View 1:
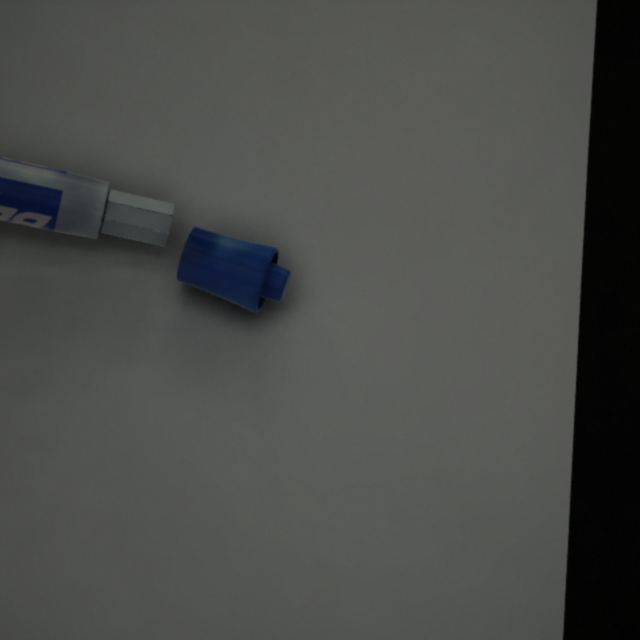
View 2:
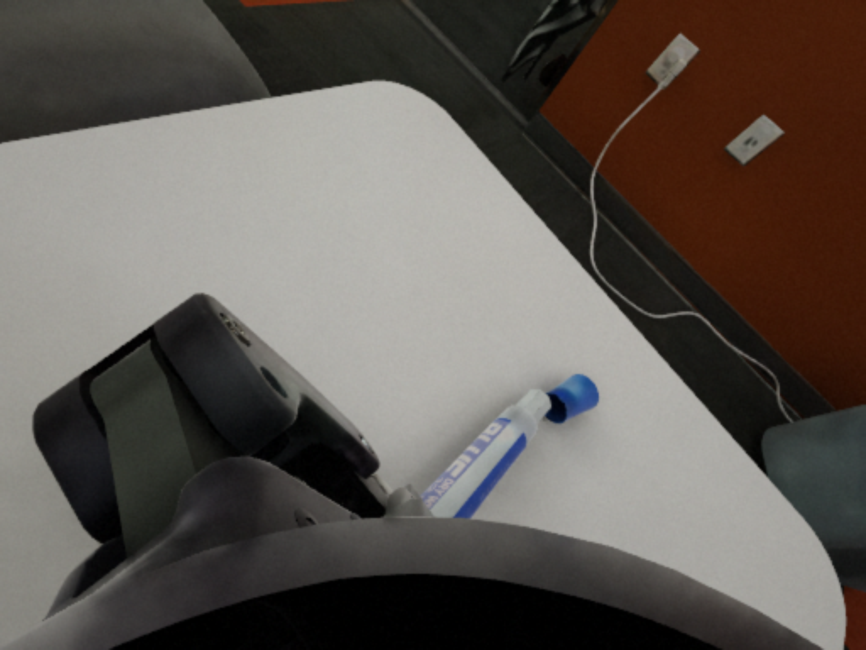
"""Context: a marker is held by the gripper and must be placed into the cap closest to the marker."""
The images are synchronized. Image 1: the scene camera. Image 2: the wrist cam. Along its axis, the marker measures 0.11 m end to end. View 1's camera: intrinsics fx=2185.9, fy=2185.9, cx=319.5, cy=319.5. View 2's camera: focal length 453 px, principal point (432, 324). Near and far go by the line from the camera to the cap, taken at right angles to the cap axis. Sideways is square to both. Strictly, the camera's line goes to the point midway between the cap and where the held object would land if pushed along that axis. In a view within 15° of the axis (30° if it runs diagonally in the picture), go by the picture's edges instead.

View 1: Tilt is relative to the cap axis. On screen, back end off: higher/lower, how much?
Lower, 6°
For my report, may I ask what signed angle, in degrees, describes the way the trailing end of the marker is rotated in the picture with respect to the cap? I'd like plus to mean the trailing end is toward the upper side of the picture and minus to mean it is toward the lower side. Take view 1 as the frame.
-6°
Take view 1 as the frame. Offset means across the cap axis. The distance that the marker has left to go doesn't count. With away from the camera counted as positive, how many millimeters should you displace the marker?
-1.9 mm
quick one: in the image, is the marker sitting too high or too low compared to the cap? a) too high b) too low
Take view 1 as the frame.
a
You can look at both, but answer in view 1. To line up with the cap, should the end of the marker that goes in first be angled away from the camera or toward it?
toward
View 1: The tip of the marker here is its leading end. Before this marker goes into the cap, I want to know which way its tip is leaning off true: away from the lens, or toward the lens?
Away from the lens
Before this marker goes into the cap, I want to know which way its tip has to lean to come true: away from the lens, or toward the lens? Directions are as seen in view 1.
Toward the lens
